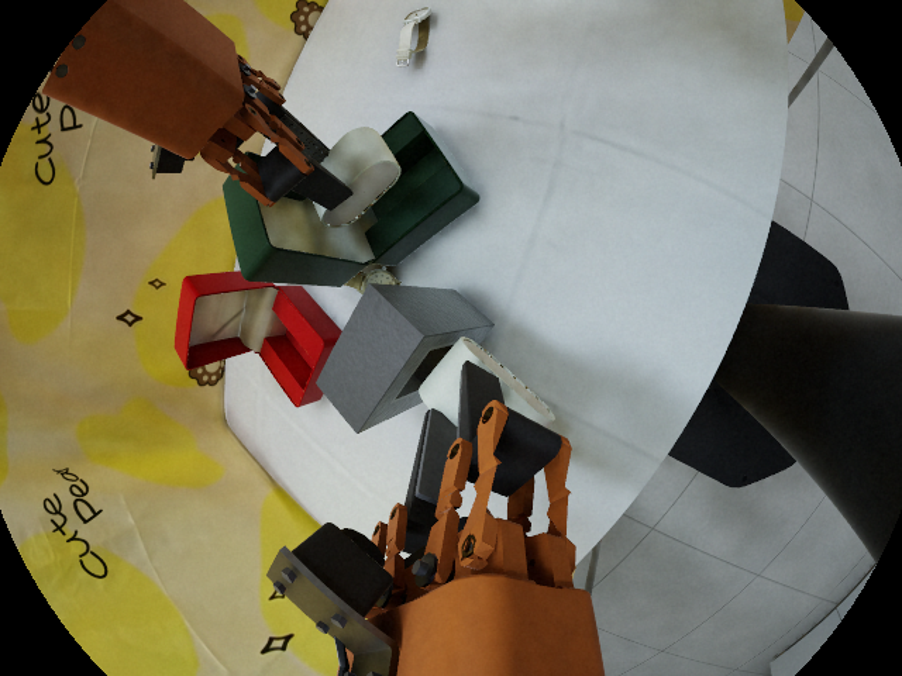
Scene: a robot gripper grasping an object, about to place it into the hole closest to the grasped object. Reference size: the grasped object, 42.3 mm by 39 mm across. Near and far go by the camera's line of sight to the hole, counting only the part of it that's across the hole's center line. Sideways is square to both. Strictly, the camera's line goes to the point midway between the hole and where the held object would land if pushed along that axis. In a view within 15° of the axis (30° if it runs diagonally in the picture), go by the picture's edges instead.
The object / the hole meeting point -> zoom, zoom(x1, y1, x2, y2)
zoom(360, 270, 530, 440)
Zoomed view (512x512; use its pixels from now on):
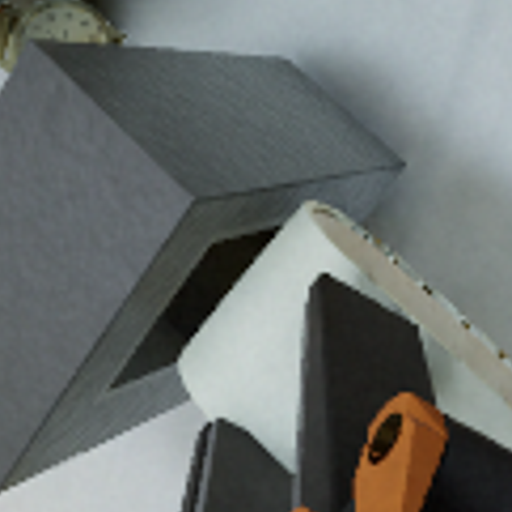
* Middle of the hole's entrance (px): (204, 304)
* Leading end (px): (248, 276)
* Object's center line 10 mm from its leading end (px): (282, 308)
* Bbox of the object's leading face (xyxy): [175, 197, 315, 351]
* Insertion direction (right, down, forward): [-0.70, -0.65, 0.28]
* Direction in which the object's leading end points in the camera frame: [-0.71, -0.64, 0.28]
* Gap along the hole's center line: 5.2 mm
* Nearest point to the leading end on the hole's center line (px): (220, 321)
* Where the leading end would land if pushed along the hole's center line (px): (231, 259)
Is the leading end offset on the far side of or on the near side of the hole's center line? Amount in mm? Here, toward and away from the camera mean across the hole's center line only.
Unclear from this view: probably between 16.0 mm to the near side and 1.0 mm to the near side. A closer look or another angle would help.
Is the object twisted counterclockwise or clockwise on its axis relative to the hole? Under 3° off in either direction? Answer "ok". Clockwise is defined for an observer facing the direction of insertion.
Clockwise
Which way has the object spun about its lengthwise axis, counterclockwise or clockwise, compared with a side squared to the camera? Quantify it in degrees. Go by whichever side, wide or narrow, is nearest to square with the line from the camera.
16° counterclockwise
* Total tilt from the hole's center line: 1°
